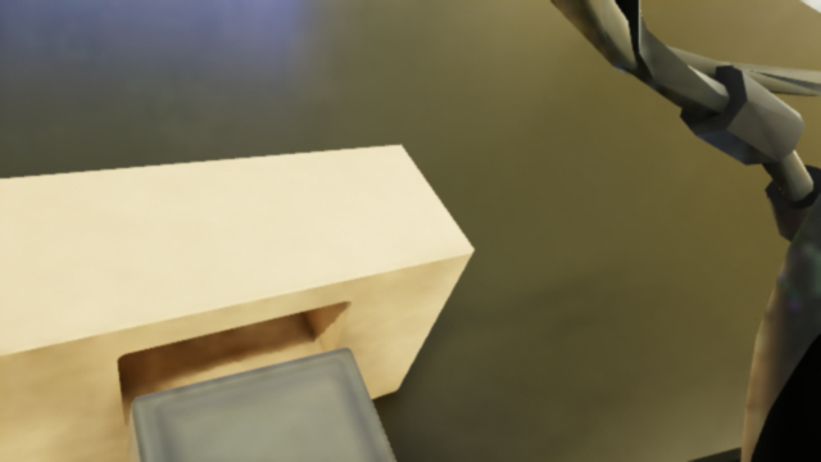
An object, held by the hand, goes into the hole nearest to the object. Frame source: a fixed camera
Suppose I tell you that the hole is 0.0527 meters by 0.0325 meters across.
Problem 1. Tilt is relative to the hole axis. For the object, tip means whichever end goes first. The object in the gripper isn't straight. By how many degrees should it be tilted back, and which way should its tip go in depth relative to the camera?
6°, tip away from the camera

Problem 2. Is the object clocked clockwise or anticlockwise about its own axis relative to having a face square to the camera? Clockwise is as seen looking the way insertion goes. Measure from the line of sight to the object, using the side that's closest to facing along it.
Clockwise

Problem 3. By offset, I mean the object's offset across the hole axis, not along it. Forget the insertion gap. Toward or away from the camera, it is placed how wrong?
Too far away from the camera

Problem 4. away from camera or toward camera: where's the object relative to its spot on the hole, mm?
away from camera, 6.5 mm

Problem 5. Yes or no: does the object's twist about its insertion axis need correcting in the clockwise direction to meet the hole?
No

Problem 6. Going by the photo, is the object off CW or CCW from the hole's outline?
It's off 3° CW.

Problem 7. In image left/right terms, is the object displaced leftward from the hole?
Yes

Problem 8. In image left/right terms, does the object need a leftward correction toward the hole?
No

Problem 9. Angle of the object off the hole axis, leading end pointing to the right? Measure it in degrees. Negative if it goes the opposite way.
+3

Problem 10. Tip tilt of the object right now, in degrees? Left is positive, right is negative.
-3°

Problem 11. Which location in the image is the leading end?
(241, 394)

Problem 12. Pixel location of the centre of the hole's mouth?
(241, 362)

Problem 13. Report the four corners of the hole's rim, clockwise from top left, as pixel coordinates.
(116, 356), (352, 299), (328, 367), (125, 428)

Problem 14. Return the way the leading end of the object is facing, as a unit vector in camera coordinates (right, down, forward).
[-0.40, -0.79, 0.47]

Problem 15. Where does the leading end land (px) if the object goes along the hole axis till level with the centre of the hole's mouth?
(235, 377)

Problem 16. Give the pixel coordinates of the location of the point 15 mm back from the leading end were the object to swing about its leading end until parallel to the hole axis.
(260, 450)

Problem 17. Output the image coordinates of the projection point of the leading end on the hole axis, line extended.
(247, 379)

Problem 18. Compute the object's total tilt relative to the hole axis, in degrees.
6 deg
